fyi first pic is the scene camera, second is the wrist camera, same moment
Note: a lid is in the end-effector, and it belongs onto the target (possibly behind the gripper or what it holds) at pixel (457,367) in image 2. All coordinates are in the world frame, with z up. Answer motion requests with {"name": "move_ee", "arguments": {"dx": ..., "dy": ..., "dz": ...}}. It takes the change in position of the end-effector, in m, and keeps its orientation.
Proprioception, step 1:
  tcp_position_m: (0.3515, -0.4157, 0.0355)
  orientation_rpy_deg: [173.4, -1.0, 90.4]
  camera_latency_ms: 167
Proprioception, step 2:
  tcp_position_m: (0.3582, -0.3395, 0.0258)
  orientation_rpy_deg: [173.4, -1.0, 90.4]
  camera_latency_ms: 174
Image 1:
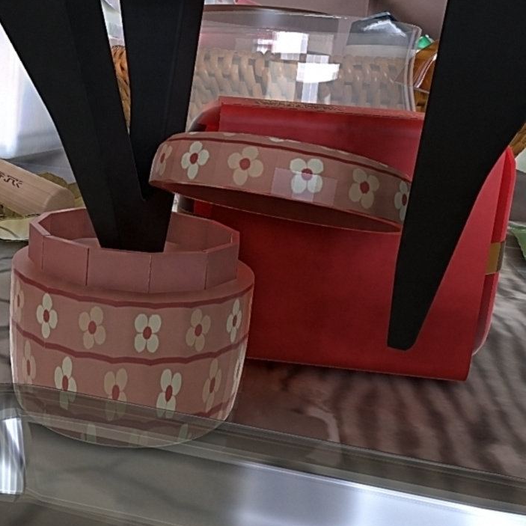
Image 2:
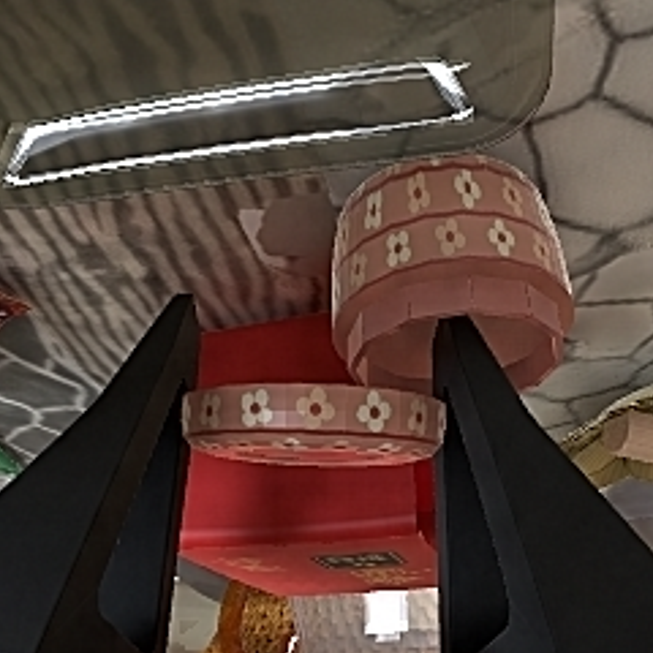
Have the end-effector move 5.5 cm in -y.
{"name": "move_ee", "arguments": {"dx": 0.0000, "dy": -0.0550, "dz": 0.0000}}

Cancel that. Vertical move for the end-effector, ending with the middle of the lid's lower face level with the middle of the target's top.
{"name": "move_ee", "arguments": {"dx": 0.0000, "dy": 0.0000, "dz": -0.0072}}
